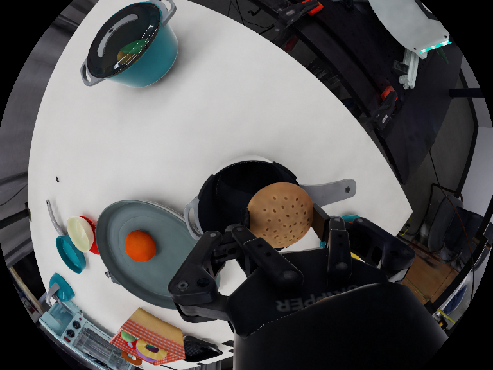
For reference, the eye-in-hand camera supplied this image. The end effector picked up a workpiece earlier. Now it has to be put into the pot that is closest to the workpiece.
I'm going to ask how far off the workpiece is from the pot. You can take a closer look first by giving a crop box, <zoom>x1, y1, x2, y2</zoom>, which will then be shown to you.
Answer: <zoom>100, 90, 380, 370</zoom>
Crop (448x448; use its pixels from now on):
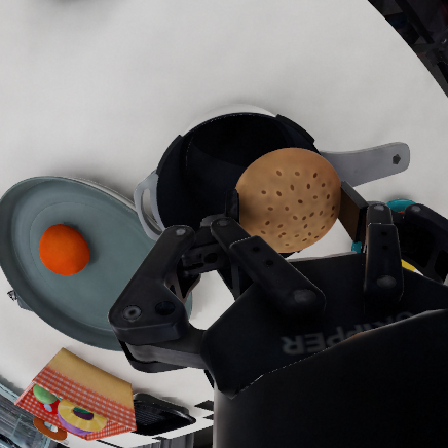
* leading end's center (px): (287, 200)
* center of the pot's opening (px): (244, 201)
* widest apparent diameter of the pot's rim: 168 px
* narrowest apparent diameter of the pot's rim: 152 px
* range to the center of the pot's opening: 18.0 cm
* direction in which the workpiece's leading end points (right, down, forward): [0.02, -0.30, 0.95]
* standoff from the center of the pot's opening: 0.96 cm
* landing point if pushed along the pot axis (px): (284, 193)
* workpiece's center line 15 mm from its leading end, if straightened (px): (293, 211)
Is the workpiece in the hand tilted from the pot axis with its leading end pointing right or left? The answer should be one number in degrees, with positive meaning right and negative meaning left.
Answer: 4.0
